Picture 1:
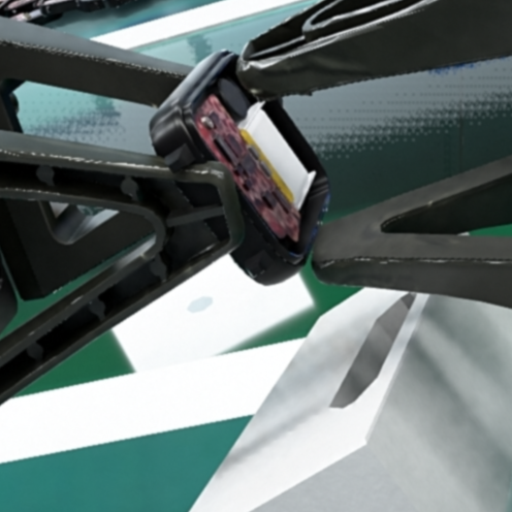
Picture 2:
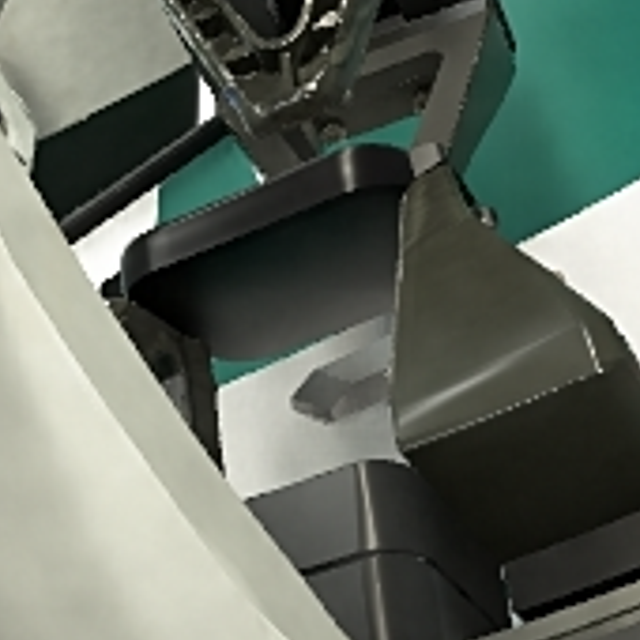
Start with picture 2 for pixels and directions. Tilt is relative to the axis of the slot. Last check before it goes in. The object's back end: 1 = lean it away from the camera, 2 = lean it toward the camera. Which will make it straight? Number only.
1

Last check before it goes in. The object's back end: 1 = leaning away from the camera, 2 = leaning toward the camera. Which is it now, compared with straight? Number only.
2

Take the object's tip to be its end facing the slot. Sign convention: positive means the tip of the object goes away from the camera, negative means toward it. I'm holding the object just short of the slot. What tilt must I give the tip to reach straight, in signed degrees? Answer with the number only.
-4

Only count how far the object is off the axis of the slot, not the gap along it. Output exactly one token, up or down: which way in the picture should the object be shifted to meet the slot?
down

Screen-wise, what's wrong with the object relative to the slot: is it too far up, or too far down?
It's too far up on the screen.

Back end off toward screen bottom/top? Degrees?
Toward screen top, 8°

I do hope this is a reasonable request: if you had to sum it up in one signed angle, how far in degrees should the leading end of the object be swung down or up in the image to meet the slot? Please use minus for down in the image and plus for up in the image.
+8°

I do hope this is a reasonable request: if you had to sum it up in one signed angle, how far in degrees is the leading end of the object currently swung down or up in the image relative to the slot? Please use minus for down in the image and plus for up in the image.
-8°
